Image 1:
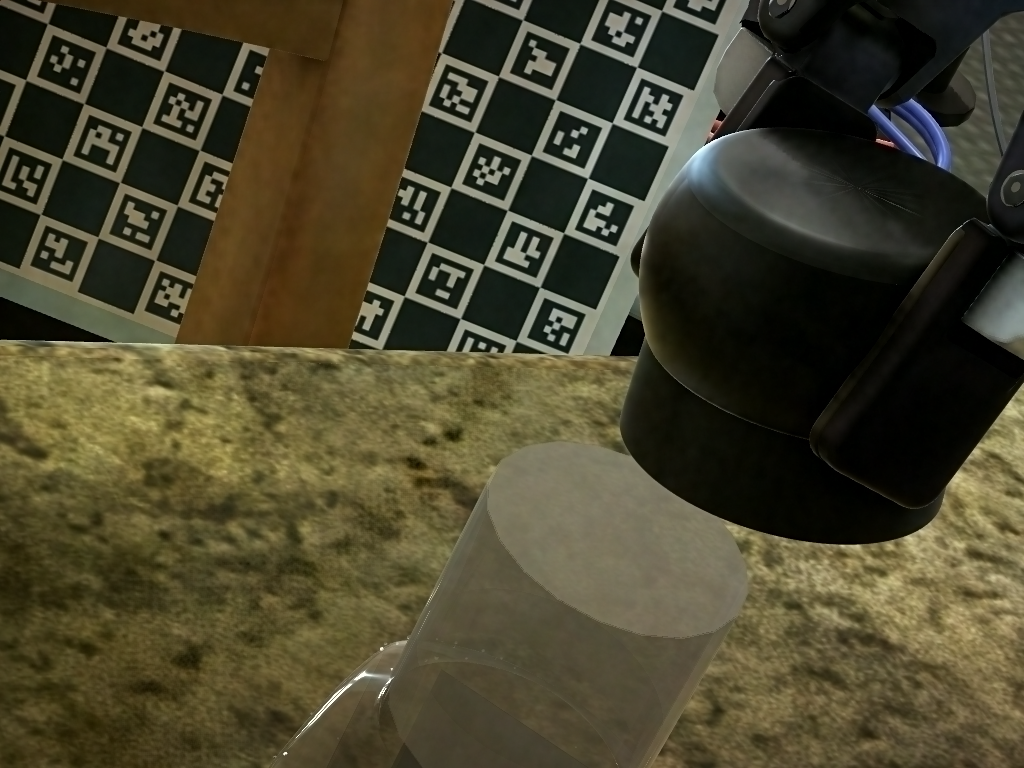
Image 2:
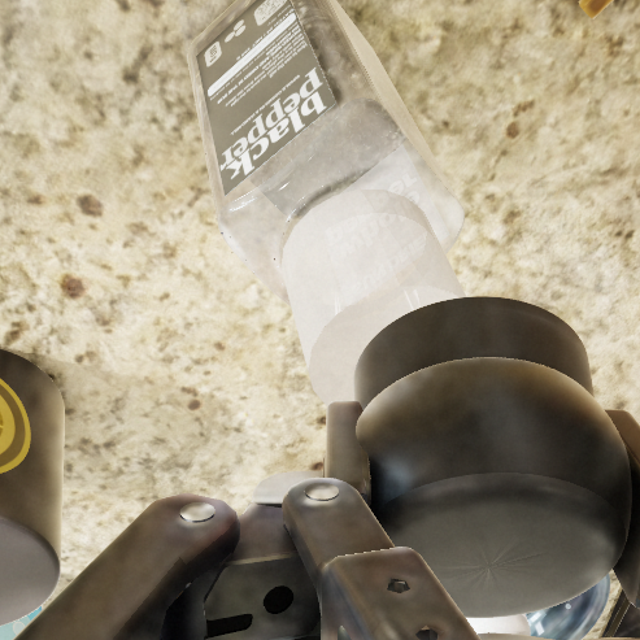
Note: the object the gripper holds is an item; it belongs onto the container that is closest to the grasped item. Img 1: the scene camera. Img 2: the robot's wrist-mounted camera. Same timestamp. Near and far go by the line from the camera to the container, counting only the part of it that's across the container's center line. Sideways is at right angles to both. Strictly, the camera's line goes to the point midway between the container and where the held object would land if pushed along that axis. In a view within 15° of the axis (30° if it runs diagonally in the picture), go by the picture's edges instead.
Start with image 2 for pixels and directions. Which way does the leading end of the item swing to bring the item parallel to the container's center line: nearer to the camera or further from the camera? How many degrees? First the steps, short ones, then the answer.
If it were straight, the item would be seen about 47° from end-on
It's seen about 48° from end-on
Its rear end leans 48 - 47 = 1° further from the camera, so its leading end points nearer to the camera
So: further, 1°

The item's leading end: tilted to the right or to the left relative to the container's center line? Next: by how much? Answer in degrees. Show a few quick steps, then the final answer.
Leading end at (468, 381)
30 mm back along its center line: (482, 502)
If it were straight, that would be at (519, 492)
The difference has a component of 38.2 px to the left
At about 5.55 px/mm, that's 38.2 / 5.55 = 6.9 mm
Its rear end leans asin(6.9 / 30) = 13° that way, so its leading end points to the right
So: right, 13°

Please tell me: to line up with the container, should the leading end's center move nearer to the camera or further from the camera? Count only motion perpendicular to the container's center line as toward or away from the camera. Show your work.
Image 2: leading end at (468, 381), container at (396, 358)
Image 1: leading end at (780, 458), container at (618, 536)
Let g be the gap along the axis, d the offset away from image 2's camera, and s the offset to the right in image 2
s ≈ 12.7 mm
In image 2 it looks 9.9 mm out along the axis: 0.7 g + 0.72 d - 0.03 s = 9.9
In image 1 it looks 20.9 mm out along the axis: 0.82 g - 0.52 d - 0.24 s = 20.9
Solving: g = 23.7 mm, d = -8.7 mm
So: further
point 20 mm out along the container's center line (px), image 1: (672, 436)
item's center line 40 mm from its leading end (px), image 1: (850, 209)
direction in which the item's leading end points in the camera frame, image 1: [-0.21, 0.87, 0.45]
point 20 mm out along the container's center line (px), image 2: (418, 417)
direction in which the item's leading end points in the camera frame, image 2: [0.03, -0.76, 0.65]
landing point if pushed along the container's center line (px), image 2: (436, 311)
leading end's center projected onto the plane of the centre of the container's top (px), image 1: (713, 576)
